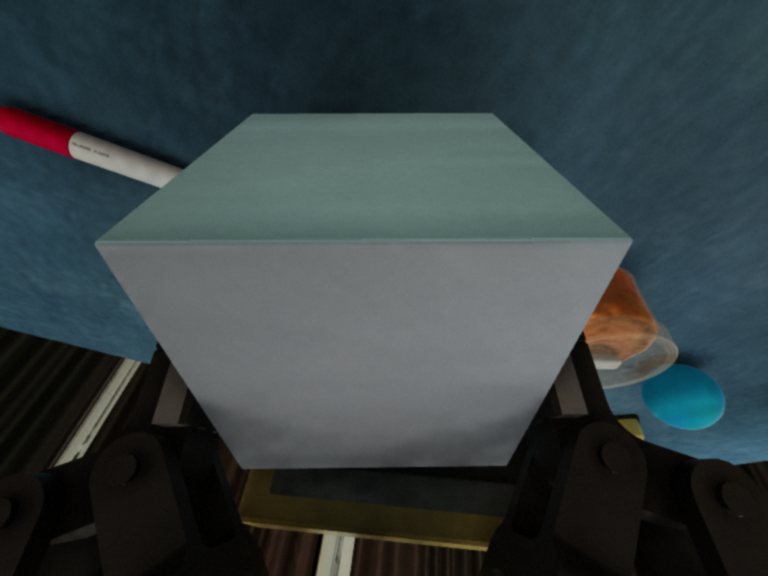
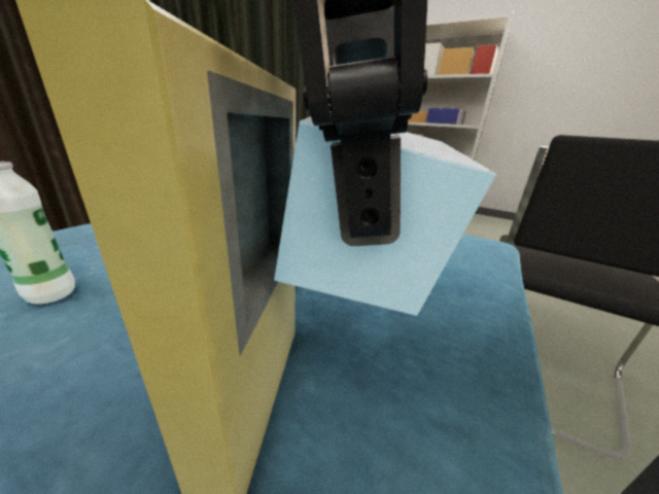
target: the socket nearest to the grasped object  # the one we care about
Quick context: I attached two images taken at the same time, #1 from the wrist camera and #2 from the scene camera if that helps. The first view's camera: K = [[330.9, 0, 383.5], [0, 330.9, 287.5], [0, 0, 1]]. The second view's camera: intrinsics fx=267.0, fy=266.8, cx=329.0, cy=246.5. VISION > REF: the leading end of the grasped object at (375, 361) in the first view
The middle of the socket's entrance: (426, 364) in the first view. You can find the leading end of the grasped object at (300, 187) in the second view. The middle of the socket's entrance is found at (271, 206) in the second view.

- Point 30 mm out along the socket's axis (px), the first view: (436, 318)
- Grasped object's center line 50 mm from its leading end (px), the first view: (372, 234)
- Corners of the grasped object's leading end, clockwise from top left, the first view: (293, 295), (458, 294), (507, 466), (241, 470)
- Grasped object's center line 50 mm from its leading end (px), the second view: (394, 211)
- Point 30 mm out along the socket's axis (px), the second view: (336, 211)
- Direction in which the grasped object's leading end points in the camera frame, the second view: [-0.97, -0.25, -0.03]
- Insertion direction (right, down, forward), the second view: [-0.99, -0.09, 0.06]
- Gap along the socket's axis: 10.1 mm
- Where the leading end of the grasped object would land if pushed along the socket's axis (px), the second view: (281, 185)
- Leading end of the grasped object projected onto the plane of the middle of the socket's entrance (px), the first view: (376, 374)

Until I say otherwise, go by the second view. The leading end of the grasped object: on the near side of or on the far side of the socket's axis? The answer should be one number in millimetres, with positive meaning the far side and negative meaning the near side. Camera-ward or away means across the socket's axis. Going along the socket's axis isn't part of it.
16.3

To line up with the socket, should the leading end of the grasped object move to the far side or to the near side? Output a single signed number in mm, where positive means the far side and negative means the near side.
-16.3

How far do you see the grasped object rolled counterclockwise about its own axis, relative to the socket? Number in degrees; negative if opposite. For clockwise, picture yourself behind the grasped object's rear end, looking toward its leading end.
5

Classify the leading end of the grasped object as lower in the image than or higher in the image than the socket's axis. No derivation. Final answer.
Higher

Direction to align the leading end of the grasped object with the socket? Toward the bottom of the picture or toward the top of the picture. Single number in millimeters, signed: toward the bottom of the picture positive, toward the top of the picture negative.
10.1

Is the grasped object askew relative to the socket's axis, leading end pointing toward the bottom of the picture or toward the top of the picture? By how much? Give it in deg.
Up, 10 degrees

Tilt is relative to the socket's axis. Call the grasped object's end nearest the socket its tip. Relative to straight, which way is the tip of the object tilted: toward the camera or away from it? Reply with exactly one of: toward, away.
toward

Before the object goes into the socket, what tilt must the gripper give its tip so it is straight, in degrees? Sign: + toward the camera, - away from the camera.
-4°

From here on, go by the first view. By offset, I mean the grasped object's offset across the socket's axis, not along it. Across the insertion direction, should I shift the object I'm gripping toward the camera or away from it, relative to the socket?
I should shift it away from the camera.

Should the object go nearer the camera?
No
